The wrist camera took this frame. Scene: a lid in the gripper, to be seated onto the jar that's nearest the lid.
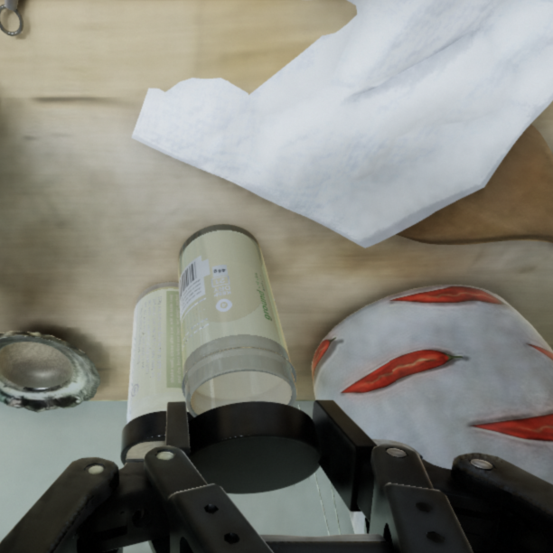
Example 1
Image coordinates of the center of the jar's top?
(240, 401)
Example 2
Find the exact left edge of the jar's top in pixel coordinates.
(186, 408)
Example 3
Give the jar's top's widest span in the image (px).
113
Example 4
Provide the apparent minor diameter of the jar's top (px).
60
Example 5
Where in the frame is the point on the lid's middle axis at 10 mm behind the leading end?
(249, 461)
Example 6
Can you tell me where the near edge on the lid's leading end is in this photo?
(240, 401)
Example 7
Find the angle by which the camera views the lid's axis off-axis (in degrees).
63
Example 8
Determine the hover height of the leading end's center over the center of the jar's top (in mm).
18.3
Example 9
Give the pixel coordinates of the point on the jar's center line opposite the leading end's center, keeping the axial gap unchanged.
(246, 441)
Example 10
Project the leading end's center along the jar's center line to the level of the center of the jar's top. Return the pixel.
(239, 397)
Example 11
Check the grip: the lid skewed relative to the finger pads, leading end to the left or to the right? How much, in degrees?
0 deg
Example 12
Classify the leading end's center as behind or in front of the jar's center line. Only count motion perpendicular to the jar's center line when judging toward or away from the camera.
in front
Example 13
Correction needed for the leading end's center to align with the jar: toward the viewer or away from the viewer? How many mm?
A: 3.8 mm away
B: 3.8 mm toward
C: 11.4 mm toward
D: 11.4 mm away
A
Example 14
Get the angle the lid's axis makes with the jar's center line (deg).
1
